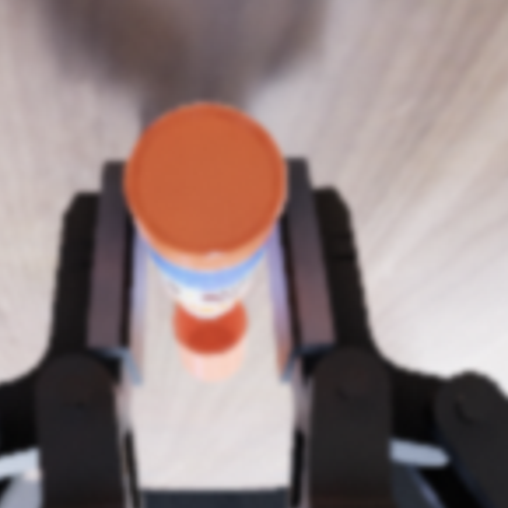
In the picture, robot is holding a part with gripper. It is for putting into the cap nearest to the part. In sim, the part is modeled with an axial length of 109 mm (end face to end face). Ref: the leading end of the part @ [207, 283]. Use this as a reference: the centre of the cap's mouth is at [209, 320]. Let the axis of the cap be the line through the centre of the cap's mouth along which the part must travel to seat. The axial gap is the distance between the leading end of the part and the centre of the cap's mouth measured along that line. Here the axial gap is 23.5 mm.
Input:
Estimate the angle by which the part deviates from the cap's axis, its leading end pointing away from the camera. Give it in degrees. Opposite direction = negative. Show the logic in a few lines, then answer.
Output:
Leading end at [207, 283]
50 mm back along its center line: [206, 253]
If it were straight, that would be at [201, 204]
The difference has a component of 46.4 px towards the camera
At about 3.76 px/mm, that's 46.4 / 3.76 = 12.3 mm
Its tail end leans asin(12.3 / 50) = 14° that way, so its leading end points away from the camera
Answer: 14
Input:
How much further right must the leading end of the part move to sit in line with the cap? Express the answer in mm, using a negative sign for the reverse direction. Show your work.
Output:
Leading end at [207, 283], cap at [209, 320]
Gap along the axis ≈ 23.5 mm
Pushed straight in, it lands at [208, 310]
Its miss has a component of 0.4 px left
Scale that way ≈ 3.01 px/mm
Offset = 0.4 / 3.01 = 0.1 mm
Answer: 0.1
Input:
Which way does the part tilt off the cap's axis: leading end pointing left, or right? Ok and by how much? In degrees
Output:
0 deg
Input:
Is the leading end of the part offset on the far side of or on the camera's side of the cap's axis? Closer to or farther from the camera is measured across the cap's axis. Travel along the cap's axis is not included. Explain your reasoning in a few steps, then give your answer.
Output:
Leading end at [207, 283], cap at [209, 320]
Gap along the axis ≈ 23.5 mm
Pushed straight in, it lands at [208, 310]
Its miss has a component of 10.8 px away from the camera
Scale that way ≈ 2.77 px/mm
Offset = 10.8 / 2.77 = 3.9 mm
Answer: far side
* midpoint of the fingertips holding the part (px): [206, 215]
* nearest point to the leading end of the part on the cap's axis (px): [208, 295]
